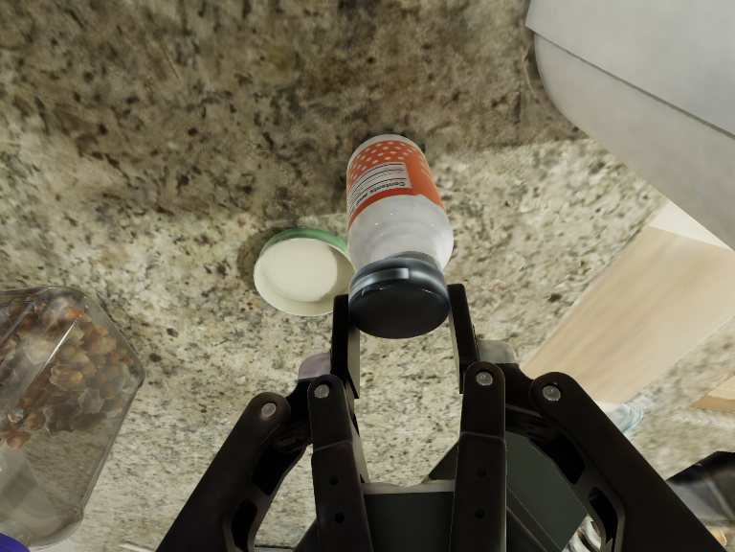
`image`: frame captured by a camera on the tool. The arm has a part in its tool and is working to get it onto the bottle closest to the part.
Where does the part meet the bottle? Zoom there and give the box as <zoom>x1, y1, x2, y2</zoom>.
<zoom>310, 190, 490, 370</zoom>
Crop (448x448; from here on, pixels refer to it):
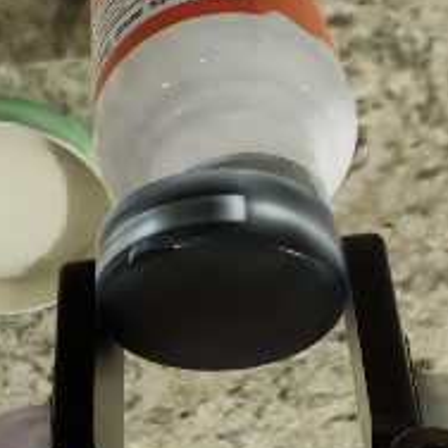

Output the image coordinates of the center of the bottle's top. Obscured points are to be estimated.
(240, 225)

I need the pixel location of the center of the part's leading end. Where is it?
(216, 243)

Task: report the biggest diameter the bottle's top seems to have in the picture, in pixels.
184 px

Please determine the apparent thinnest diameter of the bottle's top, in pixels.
136 px

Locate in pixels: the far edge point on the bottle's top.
(250, 289)

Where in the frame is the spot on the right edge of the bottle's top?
(332, 210)

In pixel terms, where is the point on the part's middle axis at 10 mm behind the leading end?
(219, 293)

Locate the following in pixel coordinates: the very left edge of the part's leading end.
(98, 254)

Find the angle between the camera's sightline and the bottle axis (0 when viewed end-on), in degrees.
42°

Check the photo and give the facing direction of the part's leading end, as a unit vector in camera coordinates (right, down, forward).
[0.00, -0.80, 0.60]

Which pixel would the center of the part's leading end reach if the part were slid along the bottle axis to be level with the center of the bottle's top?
(213, 220)

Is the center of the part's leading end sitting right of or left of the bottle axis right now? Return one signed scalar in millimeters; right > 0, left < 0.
-4.5

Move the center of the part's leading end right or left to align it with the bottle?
right

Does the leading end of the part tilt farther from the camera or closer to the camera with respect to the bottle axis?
closer

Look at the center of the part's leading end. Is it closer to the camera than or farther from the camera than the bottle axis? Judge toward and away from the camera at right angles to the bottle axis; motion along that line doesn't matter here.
closer

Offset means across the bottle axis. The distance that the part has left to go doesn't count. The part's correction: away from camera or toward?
Away from the camera.
